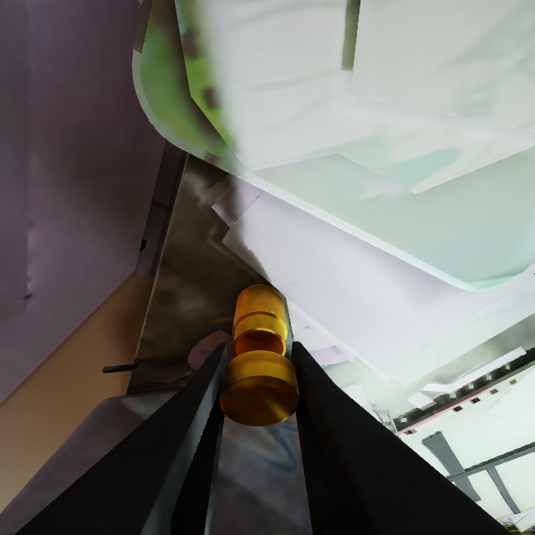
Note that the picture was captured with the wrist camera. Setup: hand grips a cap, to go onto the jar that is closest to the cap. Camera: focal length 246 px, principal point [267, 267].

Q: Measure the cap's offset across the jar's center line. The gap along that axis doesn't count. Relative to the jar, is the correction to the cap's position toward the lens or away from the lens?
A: Away from the lens
